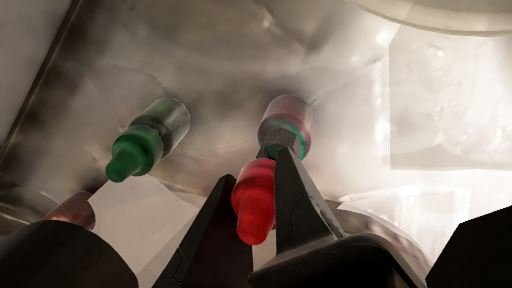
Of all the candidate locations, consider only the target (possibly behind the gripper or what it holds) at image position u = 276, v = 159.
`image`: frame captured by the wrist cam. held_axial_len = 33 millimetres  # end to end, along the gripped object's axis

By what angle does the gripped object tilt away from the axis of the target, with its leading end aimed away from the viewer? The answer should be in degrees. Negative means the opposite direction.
-1
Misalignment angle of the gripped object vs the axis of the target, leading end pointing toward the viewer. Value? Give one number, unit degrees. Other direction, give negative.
+1
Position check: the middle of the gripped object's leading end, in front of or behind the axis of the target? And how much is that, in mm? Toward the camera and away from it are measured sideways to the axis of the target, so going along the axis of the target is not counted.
2.0 mm behind
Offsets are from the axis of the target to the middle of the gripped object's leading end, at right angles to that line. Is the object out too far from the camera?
Yes
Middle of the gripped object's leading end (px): (267, 183)
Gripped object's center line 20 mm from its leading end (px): (256, 212)
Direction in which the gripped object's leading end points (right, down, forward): [0.21, -0.39, 0.90]
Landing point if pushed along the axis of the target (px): (275, 163)
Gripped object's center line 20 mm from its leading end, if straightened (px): (256, 211)
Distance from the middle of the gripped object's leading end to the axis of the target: 2.0 mm
